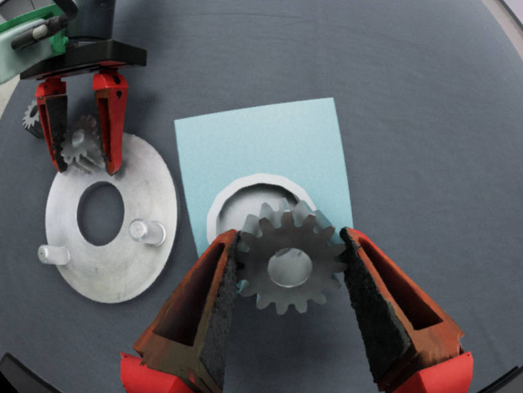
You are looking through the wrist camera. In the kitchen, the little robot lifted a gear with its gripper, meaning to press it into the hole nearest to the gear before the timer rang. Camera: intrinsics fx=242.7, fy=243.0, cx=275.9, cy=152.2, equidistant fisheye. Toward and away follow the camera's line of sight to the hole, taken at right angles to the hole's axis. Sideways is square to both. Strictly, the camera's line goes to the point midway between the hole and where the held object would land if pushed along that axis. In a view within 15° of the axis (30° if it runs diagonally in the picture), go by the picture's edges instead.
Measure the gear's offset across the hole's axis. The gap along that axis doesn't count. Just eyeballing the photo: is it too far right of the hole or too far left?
It's too far right.
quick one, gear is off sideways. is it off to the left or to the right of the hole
to the right
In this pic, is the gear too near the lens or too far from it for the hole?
Too far
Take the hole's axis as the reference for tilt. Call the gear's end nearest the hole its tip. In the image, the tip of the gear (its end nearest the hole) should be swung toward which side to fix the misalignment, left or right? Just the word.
left
